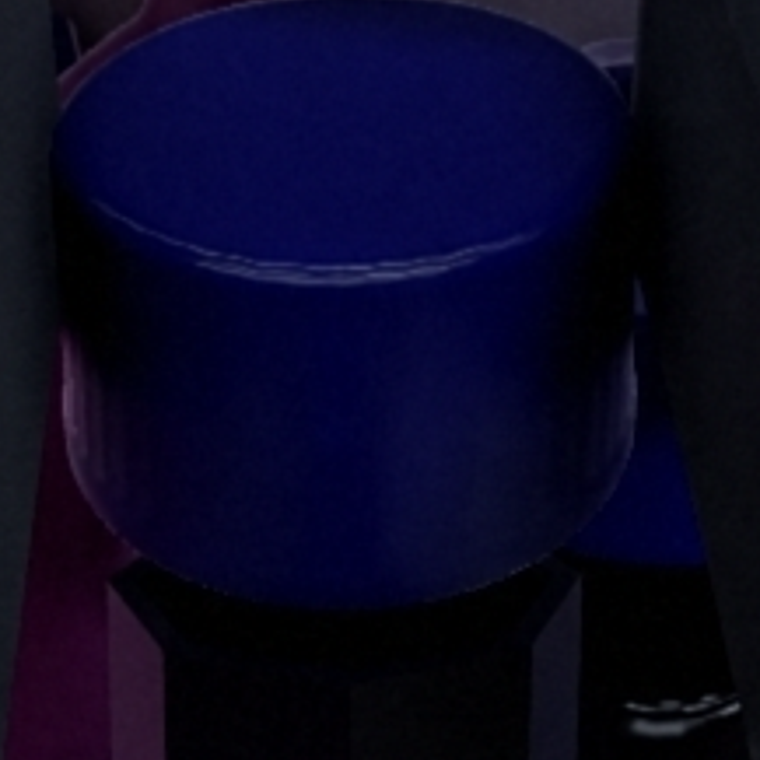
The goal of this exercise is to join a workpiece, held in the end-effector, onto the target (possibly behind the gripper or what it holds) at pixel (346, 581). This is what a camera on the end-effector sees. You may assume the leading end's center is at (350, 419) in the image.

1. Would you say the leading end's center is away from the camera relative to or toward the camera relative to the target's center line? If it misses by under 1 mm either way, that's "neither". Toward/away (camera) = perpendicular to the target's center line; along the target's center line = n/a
Away
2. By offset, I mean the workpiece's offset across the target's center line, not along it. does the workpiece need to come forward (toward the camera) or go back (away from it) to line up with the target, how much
forward, 4 mm
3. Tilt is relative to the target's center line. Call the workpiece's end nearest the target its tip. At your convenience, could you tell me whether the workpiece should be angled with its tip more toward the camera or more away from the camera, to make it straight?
Toward
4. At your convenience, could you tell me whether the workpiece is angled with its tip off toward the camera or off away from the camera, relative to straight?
Away
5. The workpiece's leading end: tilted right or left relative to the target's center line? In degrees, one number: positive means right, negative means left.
1
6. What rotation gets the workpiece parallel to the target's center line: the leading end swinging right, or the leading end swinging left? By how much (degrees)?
Left, 1°
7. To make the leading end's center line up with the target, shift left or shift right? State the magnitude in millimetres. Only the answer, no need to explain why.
0 mm
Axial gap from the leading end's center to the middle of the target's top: 8 mm
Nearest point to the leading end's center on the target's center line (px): (346, 446)
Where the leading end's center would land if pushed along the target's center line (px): (350, 549)
